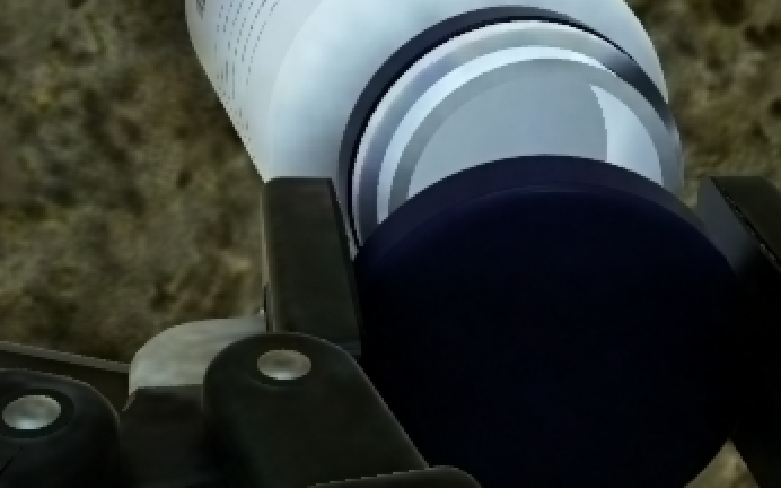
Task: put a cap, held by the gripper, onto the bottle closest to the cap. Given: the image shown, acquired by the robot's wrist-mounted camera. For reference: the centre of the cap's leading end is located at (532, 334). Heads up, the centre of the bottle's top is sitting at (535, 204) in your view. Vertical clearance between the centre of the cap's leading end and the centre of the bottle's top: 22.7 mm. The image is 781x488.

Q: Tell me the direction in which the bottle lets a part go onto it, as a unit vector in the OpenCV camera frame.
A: [-0.14, -0.21, 0.97]
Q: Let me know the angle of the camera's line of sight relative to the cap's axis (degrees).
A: 35°
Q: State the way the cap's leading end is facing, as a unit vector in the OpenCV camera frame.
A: [0.00, -0.34, 0.94]
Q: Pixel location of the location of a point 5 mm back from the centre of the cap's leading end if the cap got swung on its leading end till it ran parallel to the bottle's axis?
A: (551, 358)
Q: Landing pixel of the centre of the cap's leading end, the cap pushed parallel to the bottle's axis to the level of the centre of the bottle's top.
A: (460, 243)
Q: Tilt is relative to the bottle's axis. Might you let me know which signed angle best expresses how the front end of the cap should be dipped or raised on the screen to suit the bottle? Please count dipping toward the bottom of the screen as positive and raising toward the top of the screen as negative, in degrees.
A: +8°
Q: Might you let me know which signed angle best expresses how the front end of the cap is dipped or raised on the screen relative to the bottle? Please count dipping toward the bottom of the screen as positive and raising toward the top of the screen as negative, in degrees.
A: -8°
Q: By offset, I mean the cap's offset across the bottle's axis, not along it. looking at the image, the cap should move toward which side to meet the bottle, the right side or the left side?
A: the right side
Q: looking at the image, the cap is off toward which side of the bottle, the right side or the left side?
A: the left side
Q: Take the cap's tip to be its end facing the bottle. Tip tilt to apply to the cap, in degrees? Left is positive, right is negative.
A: +8°
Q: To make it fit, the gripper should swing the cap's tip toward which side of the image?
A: Left
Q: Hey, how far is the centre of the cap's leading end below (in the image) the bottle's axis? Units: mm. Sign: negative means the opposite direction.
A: +4.0
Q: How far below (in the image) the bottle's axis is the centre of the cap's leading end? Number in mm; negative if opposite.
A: +4.0
